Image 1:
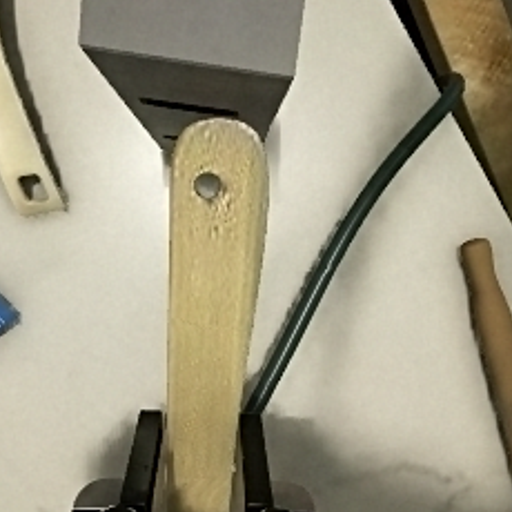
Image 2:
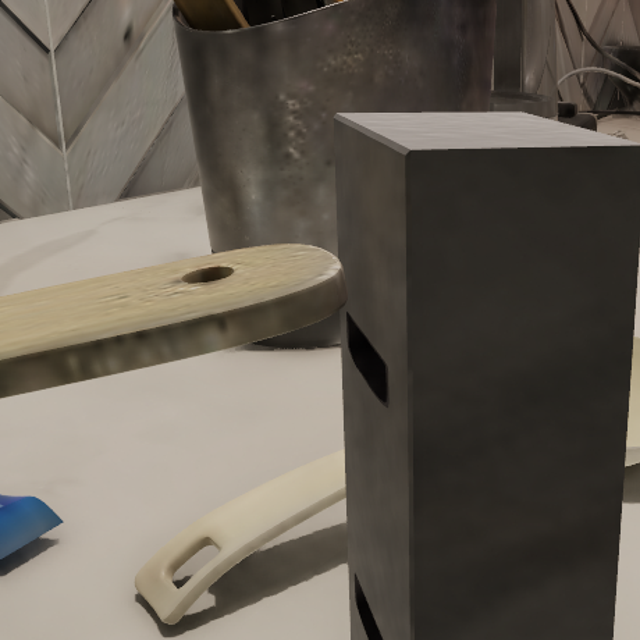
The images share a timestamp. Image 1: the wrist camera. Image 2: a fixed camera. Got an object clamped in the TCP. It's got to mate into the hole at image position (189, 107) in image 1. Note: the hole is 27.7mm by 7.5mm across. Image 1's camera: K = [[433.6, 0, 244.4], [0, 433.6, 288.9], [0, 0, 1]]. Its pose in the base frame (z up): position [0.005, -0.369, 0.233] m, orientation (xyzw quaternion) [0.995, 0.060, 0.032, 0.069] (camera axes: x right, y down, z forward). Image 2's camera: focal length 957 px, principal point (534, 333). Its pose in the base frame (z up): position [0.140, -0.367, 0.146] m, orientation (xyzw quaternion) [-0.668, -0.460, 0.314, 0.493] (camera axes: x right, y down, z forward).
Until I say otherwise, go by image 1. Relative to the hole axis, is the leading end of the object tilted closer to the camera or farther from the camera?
Closer

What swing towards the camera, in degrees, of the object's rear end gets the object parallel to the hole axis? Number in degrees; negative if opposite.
8

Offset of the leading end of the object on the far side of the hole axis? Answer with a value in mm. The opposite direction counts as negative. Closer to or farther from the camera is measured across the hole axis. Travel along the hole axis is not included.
-18.9

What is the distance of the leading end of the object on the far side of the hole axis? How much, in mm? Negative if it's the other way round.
-18.9
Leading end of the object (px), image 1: (223, 118)
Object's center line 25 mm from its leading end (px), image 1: (218, 210)
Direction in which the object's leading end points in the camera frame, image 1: [0.07, -0.96, -0.28]
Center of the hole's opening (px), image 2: (366, 359)
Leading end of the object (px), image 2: (340, 272)
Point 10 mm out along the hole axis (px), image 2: (305, 365)
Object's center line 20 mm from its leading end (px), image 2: (201, 304)
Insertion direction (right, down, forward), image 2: [0.92, -0.09, 0.37]
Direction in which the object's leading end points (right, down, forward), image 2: [0.89, -0.25, 0.37]
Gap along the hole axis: 6.0 mm
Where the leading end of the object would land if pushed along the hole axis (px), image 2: (380, 270)
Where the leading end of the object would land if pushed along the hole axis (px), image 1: (225, 95)

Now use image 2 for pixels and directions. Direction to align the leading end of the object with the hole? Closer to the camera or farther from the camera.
Farther
